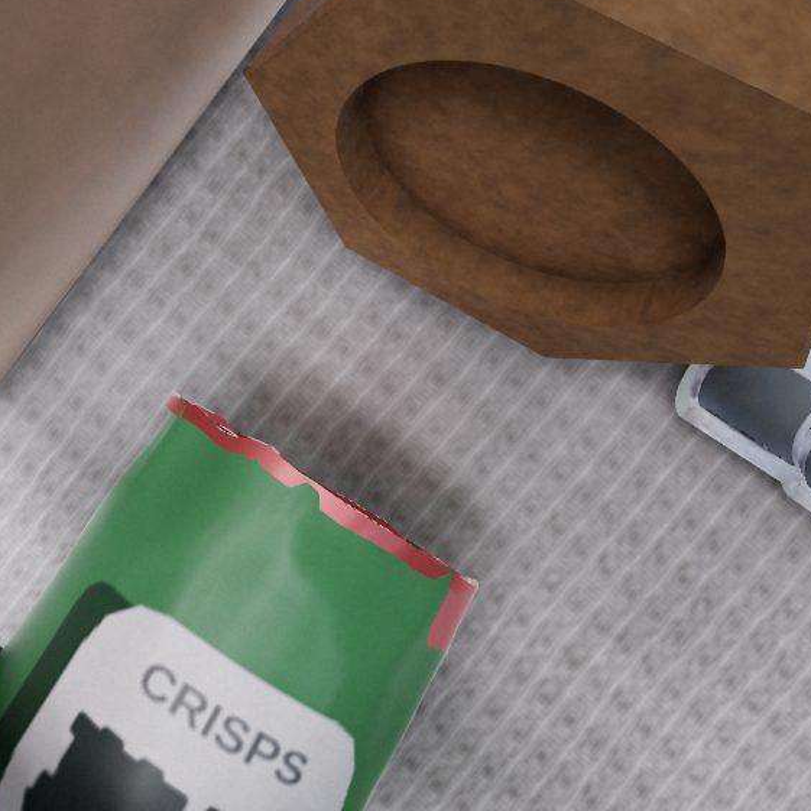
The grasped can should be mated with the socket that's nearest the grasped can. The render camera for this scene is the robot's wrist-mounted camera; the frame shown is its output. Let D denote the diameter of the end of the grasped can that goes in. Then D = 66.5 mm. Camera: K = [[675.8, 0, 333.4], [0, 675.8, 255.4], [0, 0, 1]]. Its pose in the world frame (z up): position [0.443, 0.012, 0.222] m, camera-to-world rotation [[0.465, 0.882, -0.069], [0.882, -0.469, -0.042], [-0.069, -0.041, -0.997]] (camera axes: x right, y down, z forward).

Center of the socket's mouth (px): (506, 214)
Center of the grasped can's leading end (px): (323, 478)
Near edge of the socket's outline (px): (579, 91)
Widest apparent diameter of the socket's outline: 414 px
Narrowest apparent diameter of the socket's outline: 226 px
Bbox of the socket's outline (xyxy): [335, 60, 725, 326]
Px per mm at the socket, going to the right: 5.8
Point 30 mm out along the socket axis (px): (432, 358)
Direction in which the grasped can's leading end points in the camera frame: [0.52, -0.81, 0.27]
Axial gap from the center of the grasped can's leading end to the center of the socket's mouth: 51.0 mm
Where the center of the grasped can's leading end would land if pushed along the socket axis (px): (438, 267)
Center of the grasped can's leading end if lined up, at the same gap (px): (370, 478)
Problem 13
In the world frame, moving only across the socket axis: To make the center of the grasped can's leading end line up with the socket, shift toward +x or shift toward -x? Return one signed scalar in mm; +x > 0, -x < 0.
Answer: -3.2
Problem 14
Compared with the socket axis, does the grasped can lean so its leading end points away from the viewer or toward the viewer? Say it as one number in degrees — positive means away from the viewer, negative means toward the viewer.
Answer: -6.2
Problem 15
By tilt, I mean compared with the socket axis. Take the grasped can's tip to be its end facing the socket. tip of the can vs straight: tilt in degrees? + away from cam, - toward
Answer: -6.2°
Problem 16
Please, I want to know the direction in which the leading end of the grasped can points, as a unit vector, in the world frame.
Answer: [-0.50, 0.82, -0.27]
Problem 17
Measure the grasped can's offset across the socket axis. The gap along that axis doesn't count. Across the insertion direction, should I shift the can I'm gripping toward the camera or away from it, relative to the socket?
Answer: I should shift it toward the camera.
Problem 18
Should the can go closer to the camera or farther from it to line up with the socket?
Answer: Closer
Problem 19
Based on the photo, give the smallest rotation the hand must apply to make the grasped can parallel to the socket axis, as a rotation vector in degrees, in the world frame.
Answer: [-6, -3, 1]
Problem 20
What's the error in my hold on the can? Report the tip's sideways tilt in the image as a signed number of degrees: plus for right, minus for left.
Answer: 1.6°
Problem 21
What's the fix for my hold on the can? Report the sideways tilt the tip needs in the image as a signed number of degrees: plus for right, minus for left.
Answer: -1.6°
